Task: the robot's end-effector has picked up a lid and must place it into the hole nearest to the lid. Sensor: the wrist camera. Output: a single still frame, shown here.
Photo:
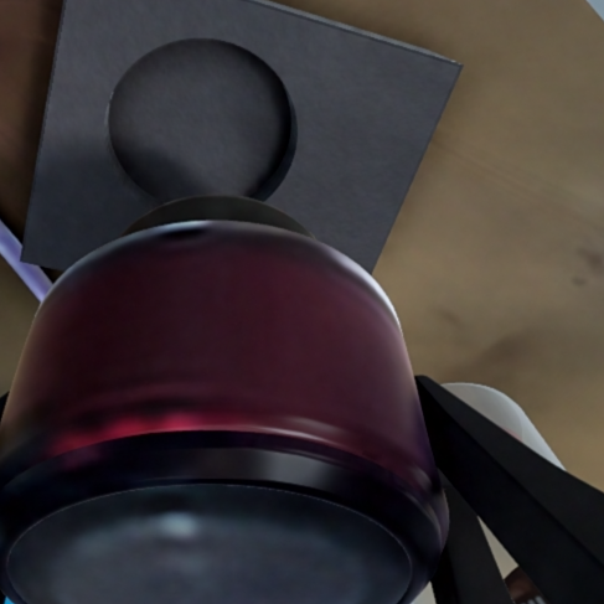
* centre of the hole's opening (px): x=201, y=137
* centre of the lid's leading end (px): x=218, y=274
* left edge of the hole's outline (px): x=105, y=147
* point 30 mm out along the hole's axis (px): x=205, y=176
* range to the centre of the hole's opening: 16.5 cm
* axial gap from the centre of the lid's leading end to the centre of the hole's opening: 38 mm
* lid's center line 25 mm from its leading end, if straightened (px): x=226, y=339

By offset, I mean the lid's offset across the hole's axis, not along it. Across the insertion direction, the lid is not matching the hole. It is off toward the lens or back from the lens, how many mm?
Back from the lens, 20 mm.

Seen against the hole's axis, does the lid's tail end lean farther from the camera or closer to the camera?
farther

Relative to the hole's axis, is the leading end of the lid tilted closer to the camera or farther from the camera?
closer
